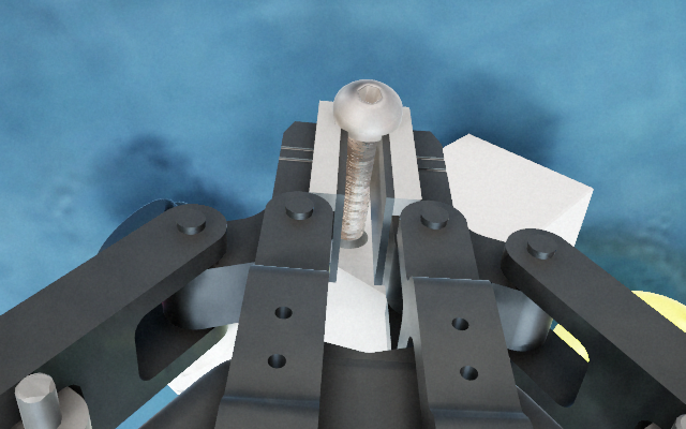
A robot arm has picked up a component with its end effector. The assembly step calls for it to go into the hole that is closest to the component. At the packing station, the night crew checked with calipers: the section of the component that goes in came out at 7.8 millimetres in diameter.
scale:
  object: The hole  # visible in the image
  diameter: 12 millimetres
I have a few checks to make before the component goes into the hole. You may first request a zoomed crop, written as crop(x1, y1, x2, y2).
crop(270, 90, 430, 250)
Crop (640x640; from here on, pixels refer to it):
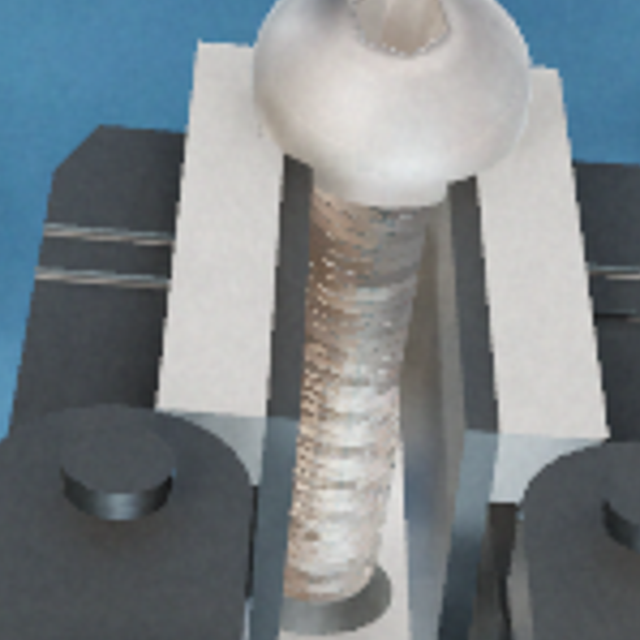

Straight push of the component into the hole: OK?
Not yet. Tilt the component's tail end 25 degrees away from the camera, pivoting on its leading end. Then push it straight in.

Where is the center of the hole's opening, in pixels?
(303, 582)

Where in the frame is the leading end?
(317, 561)

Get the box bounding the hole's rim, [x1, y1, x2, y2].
[213, 532, 392, 635]

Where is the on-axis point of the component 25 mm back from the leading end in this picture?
(350, 345)

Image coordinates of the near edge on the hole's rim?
(295, 633)

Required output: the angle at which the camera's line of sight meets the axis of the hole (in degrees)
56 degrees

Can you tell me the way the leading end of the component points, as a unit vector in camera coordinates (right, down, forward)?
[-0.07, 0.53, 0.85]

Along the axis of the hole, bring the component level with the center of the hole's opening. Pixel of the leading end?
(313, 586)

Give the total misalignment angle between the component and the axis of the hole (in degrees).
25 degrees
